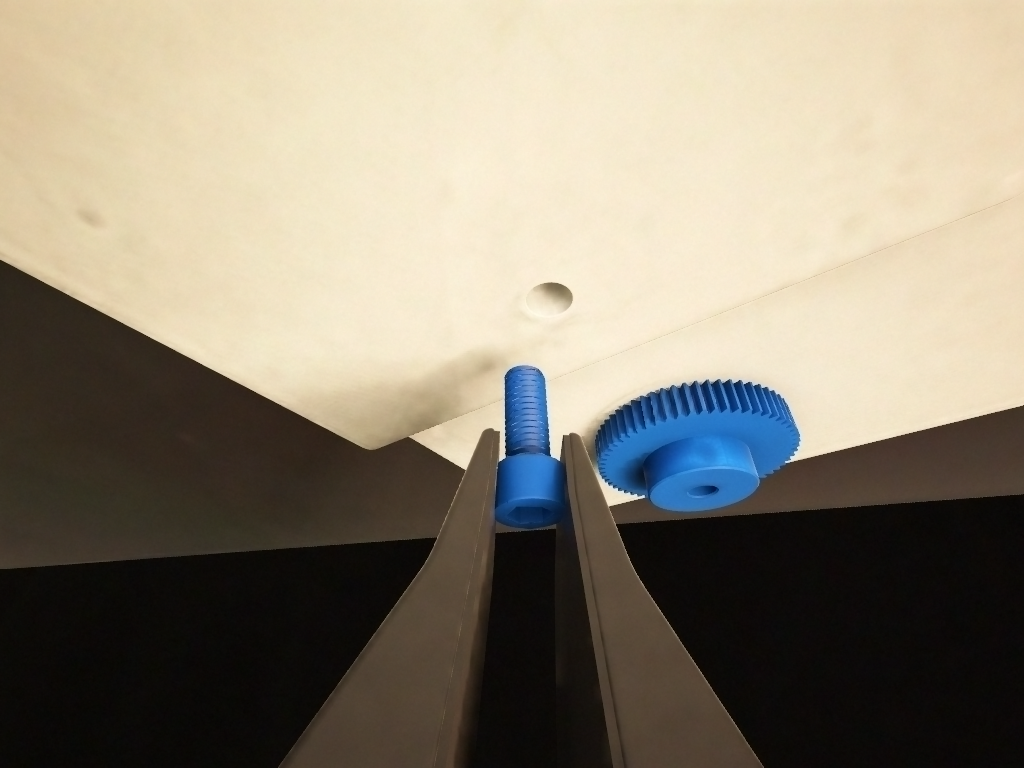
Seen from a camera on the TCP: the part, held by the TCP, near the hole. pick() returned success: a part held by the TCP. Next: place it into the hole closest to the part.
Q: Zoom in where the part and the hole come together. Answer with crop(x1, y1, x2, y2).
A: crop(360, 230, 690, 560)
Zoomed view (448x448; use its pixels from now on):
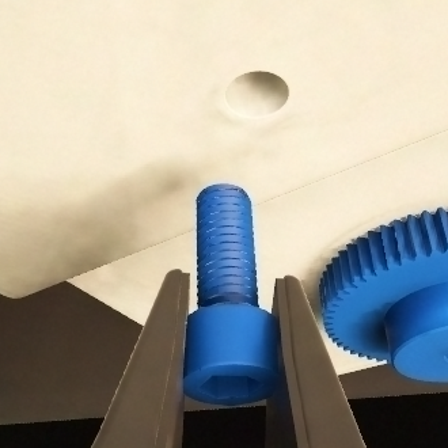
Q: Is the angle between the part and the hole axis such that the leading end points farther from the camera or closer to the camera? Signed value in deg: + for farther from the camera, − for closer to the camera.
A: 1
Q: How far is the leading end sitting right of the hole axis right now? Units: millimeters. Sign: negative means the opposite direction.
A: -6
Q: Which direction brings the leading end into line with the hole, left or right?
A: Right
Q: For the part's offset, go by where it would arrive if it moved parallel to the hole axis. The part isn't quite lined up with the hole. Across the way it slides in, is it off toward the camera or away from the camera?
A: away
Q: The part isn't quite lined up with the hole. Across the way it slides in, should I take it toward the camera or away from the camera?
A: toward
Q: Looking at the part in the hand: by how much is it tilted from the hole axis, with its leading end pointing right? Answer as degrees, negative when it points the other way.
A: -1
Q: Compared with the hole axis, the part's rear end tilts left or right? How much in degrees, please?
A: 1 deg right
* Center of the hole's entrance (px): [257, 95]
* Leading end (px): [223, 200]
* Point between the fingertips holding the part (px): [235, 305]
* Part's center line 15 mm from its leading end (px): [227, 289]
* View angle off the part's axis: 52 deg
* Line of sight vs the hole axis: 44 deg
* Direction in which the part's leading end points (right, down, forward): [-0.02, -0.79, 0.61]
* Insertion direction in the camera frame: [-0.01, -0.81, 0.59]
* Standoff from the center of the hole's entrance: 11 mm
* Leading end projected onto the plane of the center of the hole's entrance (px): [222, 145]
